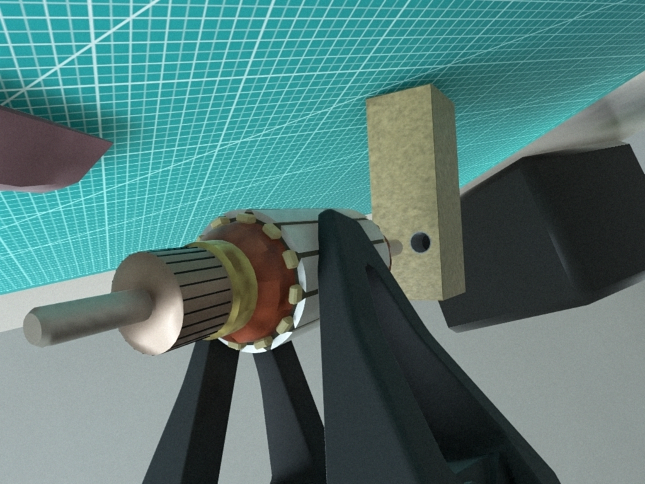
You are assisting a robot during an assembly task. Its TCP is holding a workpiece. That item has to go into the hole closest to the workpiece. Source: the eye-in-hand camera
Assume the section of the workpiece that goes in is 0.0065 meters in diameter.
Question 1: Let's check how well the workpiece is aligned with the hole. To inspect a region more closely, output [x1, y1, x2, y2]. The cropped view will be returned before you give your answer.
[330, 180, 430, 280]
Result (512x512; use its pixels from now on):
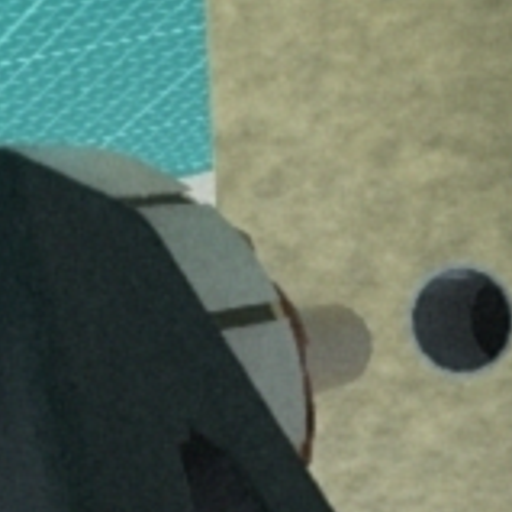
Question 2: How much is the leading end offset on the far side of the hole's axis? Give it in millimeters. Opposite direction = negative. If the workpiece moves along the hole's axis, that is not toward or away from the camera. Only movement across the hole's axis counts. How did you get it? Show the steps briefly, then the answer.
Leading end at (335, 344), hole at (461, 320)
Gap along the axis ≈ 23.2 mm
Pushed straight in, it lands at (439, 339)
Its miss has a component of 22.9 px away from the camera
Scale that way ≈ 11.12 px/mm
Offset = 22.9 / 11.12 = 2.1 mm
=> 2.1
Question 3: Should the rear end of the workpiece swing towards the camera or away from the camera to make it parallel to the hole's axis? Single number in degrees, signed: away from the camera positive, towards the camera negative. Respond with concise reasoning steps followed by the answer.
If it were straight, the workpiece would be seen about 23° from end-on
It's seen about 20° from end-on
Its rear end leans 23 - 20 = 3° towards the camera, so its leading end points away from the camera
=> 3
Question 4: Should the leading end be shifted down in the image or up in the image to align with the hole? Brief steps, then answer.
Leading end at (335, 344), hole at (461, 320)
Gap along the axis ≈ 23.2 mm
Pushed straight in, it lands at (439, 339)
Its miss has a component of 18.9 px down in the image
Scale that way ≈ 11.66 px/mm
Offset = 18.9 / 11.66 = 1.6 mm
=> up
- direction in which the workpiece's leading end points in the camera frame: [0.48, -0.07, 0.88]
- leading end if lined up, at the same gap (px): (359, 322)
